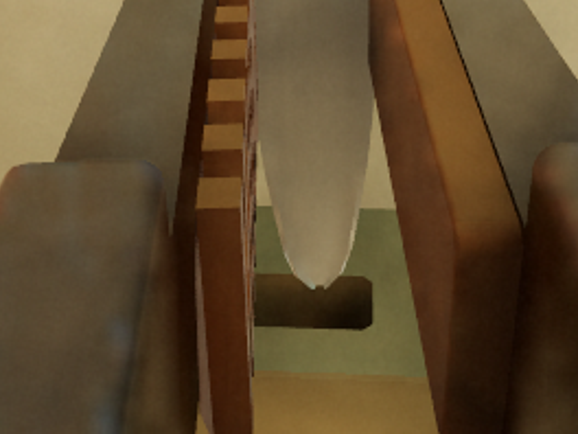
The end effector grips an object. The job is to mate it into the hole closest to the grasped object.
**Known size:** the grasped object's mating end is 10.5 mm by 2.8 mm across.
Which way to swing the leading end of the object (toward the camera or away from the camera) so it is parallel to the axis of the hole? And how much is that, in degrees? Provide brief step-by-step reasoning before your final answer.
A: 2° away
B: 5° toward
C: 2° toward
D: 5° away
If it were straight, the object would be seen about 44° from end-on
It's seen about 49° from end-on
Its tail end leans 49 - 44 = 5° away from the camera, so its leading end points toward the camera
Answer: D

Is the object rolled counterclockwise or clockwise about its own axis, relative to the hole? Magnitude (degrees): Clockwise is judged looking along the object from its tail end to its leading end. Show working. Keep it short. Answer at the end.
Across its leading end, its midline runs from (295, 280) to (341, 277)
Matched to the hole, that would run from (295, 278) to (341, 279)
So it's rolled about 8° counterclockwise
Answer: Counterclockwise, 8°

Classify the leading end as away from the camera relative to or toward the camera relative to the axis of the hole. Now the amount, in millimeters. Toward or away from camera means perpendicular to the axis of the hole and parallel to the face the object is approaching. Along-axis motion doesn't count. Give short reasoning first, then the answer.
Leading end at (318, 279), hole at (302, 300)
Gap along the axis ≈ 7.4 mm
Pushed straight in, it lands at (319, 336)
Its miss has a component of 36.5 px toward the camera
Scale that way ≈ 8.04 px/mm
Offset = 36.5 / 8.04 = 4.5 mm
Answer: Toward, 4.5 mm
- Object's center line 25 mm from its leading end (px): (311, 42)
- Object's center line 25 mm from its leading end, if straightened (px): (311, 55)
